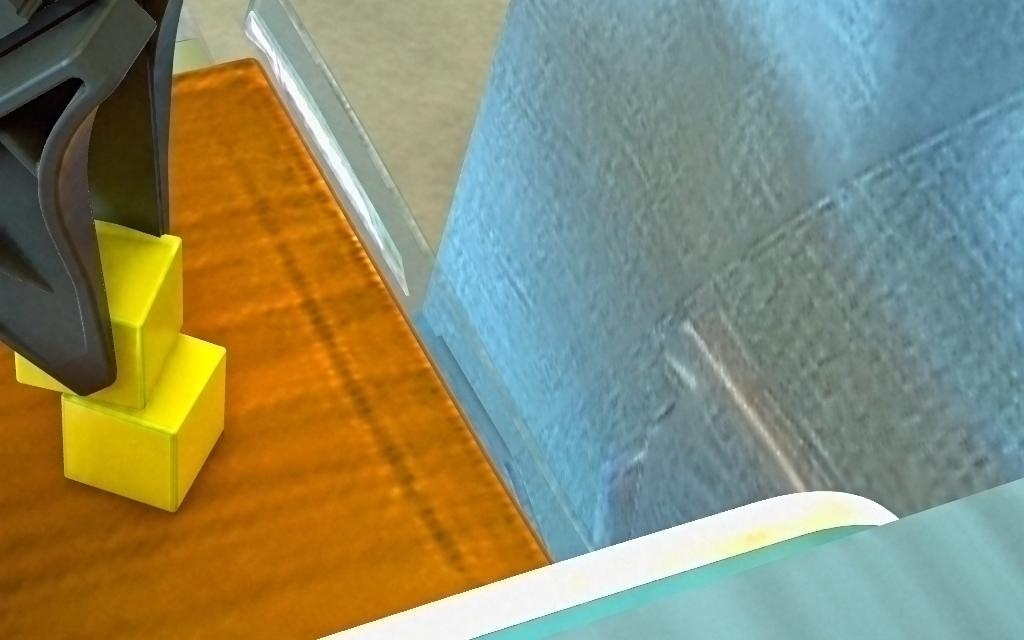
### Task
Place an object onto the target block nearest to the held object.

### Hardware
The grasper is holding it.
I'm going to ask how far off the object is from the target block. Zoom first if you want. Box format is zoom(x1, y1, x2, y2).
zoom(0, 220, 370, 590)
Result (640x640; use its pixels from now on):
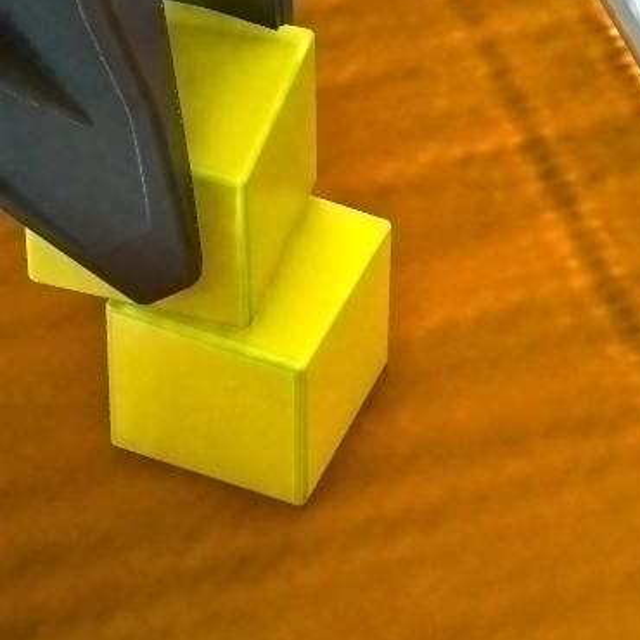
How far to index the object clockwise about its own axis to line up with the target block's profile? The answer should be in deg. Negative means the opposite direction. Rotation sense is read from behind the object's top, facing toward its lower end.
6.7
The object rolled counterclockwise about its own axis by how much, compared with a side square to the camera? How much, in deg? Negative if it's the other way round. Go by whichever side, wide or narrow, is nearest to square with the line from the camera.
-21.3
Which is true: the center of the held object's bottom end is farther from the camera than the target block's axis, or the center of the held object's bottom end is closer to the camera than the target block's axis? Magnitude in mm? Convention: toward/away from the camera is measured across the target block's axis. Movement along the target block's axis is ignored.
farther, 5.2 mm
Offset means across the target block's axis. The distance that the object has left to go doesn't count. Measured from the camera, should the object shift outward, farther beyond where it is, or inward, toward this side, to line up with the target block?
Inward
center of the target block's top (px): [250, 261]
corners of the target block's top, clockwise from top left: [198, 155], [395, 218], [304, 371], [100, 304]
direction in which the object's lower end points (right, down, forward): [-0.09, 0.67, 0.74]
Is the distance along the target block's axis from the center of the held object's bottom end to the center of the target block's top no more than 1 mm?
yes
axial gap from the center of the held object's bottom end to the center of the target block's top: 1.0 mm
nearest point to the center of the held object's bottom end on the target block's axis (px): [250, 256]
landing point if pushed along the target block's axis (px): [175, 234]
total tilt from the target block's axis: 1.3 degrees
